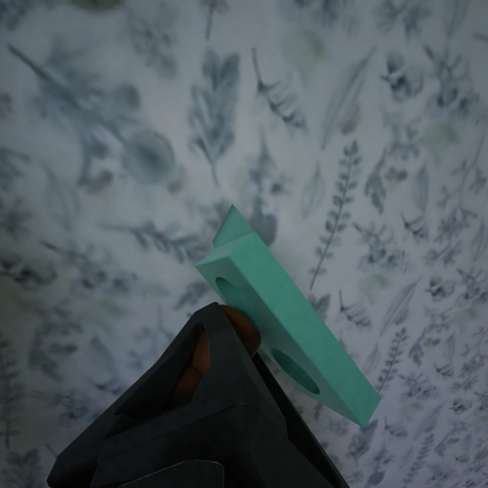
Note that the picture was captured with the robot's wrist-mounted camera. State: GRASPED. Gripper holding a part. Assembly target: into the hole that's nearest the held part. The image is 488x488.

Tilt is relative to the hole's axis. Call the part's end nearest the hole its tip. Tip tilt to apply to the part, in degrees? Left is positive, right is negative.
-5°

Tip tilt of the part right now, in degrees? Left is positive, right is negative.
+5°

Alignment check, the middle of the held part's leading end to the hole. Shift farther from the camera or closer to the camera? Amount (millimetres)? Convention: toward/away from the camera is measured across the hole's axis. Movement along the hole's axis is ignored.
Closer, 13 mm

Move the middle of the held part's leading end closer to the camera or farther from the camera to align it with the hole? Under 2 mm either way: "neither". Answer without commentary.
Closer

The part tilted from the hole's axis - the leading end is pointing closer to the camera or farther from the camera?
Farther

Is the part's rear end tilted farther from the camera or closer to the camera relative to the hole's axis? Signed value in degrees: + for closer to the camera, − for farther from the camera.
3
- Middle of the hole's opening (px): (237, 301)
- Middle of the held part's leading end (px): (239, 322)
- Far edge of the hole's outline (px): (232, 307)
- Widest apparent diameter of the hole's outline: 65 px
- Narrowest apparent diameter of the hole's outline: 17 px
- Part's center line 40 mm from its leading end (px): (188, 388)
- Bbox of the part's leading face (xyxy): [218, 302, 262, 341]
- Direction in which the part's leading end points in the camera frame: [0.60, -0.64, 0.48]
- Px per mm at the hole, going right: 2.0
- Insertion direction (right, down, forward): [0.68, -0.60, 0.41]
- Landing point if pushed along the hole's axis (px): (244, 317)
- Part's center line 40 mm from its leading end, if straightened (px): (182, 382)
